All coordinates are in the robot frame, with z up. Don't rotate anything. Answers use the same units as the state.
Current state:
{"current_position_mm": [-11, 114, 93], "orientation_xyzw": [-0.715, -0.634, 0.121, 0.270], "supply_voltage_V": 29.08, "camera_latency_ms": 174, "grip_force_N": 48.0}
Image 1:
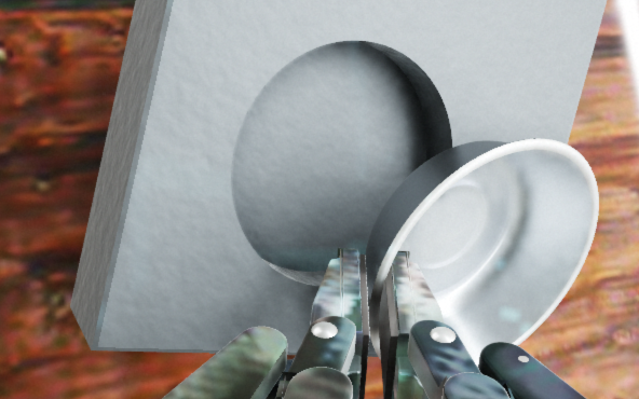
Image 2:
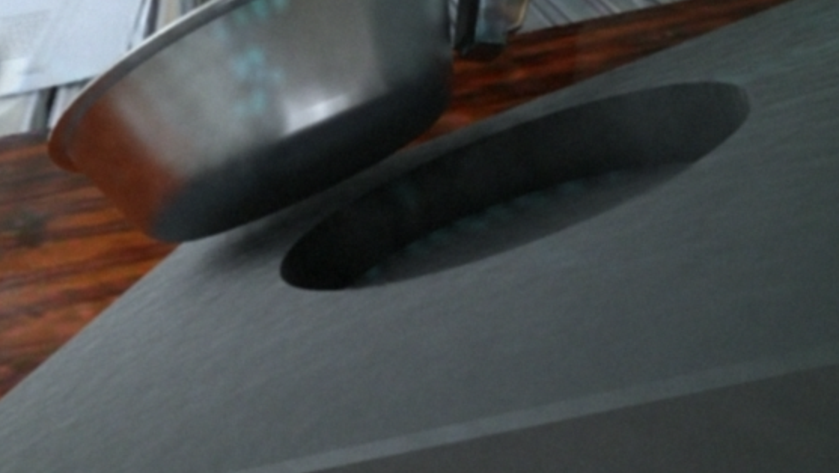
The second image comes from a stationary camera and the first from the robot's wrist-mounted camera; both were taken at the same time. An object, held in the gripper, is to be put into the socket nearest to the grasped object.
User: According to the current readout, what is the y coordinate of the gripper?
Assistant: 114 mm
